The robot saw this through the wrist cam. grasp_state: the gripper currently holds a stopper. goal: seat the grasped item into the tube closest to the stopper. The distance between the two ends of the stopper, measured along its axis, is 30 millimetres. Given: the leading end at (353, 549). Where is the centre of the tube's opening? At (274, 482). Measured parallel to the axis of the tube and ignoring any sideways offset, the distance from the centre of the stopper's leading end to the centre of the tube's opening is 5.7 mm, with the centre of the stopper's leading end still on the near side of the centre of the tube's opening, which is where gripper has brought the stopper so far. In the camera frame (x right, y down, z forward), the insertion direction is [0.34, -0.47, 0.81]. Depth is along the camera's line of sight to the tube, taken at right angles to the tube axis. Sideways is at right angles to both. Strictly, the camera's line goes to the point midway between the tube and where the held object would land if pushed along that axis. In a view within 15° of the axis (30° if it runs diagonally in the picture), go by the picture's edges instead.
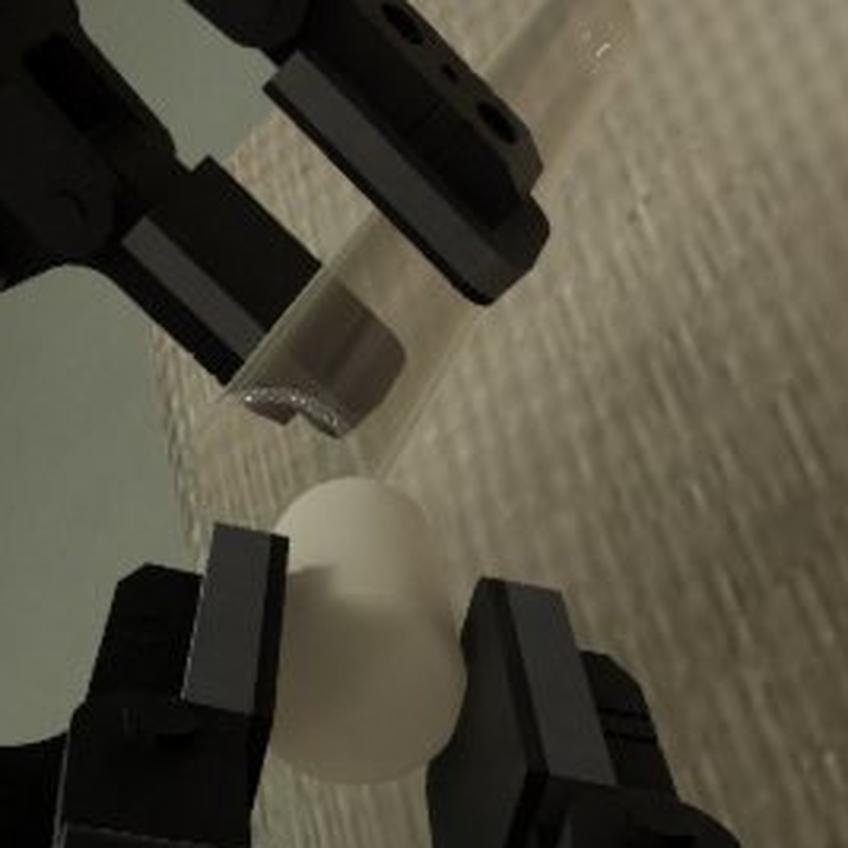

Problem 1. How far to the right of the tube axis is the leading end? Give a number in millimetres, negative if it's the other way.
10.4
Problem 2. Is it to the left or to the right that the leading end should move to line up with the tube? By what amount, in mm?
10.4 mm left
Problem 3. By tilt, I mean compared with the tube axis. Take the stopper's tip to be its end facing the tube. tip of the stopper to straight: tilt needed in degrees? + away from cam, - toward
-10°
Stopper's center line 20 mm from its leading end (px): (354, 642)
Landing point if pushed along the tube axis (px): (368, 524)
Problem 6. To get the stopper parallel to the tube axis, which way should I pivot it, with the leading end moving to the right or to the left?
Right
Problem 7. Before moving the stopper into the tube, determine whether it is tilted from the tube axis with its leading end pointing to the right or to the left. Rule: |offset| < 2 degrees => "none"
Left
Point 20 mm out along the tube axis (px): (212, 572)
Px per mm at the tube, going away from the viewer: 8.4
